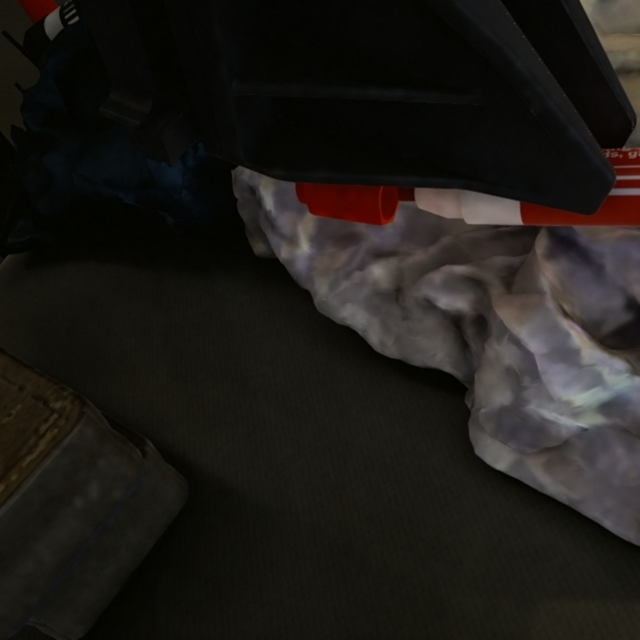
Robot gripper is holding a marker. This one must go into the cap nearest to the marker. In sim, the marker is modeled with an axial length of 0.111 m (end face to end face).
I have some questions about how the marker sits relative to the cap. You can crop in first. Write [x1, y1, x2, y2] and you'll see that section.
[350, 110, 460, 220]
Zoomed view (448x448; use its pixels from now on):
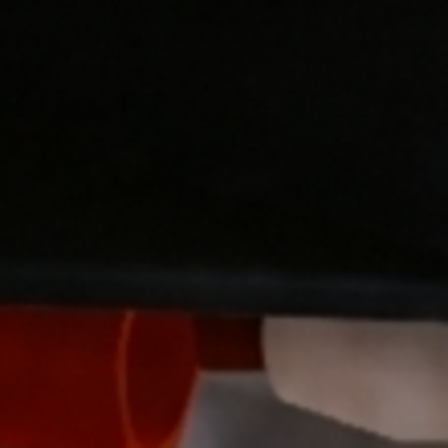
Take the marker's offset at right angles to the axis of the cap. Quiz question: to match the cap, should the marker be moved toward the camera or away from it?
Away from it
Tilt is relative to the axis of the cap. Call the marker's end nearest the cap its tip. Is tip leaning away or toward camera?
away
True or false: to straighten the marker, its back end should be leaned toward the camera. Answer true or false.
false
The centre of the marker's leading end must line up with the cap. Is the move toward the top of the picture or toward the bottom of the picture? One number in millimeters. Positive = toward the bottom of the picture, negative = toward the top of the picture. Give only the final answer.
+1.0
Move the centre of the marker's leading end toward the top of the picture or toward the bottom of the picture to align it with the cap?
down
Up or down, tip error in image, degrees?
Down 6°
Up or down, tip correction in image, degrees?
Up 6°
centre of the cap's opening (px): [165, 342]
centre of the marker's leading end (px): [200, 331]
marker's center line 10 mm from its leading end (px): [346, 328]
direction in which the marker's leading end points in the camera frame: [-0.86, -0.09, 0.49]
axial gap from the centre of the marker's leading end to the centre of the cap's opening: 2.8 mm
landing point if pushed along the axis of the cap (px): [160, 326]
